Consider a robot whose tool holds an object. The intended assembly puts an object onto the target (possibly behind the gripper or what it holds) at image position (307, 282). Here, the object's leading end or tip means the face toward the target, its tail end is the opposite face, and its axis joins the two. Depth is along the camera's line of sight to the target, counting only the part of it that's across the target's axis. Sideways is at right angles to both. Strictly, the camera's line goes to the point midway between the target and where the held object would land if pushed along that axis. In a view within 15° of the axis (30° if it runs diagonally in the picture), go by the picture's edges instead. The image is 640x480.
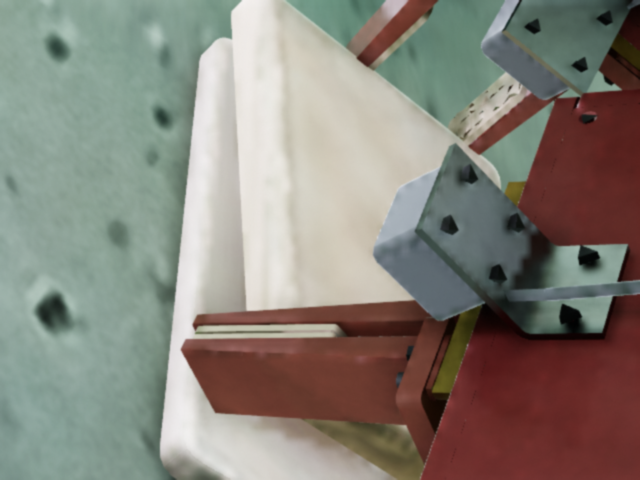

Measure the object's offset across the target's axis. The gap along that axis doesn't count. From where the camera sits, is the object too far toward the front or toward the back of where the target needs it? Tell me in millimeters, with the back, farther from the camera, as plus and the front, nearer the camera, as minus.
+1.9 mm
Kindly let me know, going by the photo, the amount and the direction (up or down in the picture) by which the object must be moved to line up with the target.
Up, 3.8 mm
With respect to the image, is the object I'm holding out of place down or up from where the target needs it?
down
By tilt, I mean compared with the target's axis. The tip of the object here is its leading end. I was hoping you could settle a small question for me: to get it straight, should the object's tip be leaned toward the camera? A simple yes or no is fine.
Yes
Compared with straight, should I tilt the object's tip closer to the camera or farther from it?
Closer to the camera.
